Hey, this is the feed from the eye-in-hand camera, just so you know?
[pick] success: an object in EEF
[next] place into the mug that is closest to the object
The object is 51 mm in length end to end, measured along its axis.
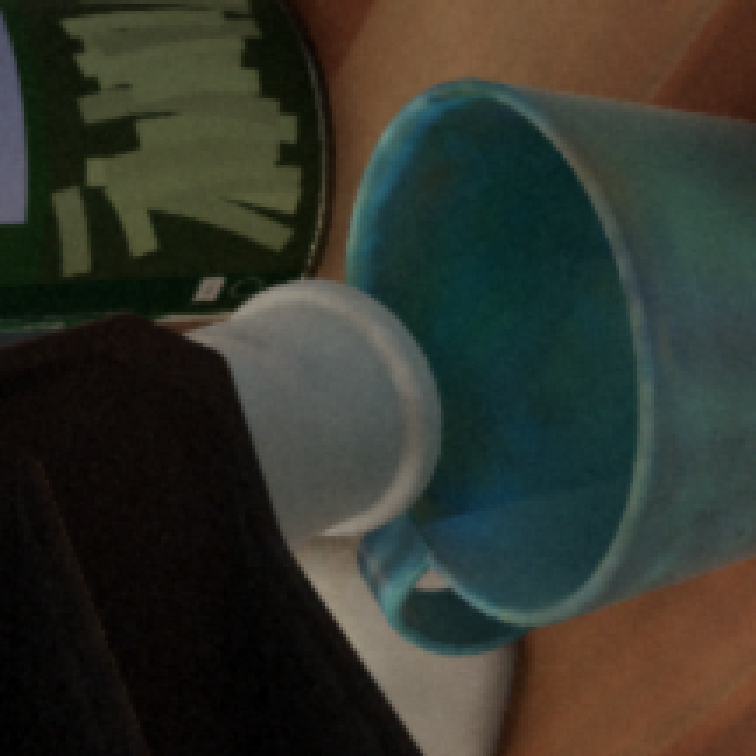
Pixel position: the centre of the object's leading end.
(331, 401)
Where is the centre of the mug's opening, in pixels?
(472, 343)
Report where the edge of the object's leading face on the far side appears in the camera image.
(233, 418)
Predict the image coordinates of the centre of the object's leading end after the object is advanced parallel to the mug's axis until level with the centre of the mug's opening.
(390, 396)
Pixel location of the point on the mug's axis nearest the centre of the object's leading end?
(409, 348)
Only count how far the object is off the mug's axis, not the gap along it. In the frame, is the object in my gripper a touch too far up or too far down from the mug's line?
down
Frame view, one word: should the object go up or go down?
up
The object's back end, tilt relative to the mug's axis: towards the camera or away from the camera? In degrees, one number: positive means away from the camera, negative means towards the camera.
-30
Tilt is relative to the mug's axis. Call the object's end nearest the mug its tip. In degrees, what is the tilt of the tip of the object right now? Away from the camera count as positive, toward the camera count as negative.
+30°
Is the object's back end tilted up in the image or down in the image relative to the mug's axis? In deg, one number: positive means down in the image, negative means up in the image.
9
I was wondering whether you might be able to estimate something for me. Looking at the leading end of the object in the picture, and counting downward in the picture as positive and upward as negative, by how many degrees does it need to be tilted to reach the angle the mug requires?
+9°
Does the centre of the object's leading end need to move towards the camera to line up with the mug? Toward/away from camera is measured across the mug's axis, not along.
yes
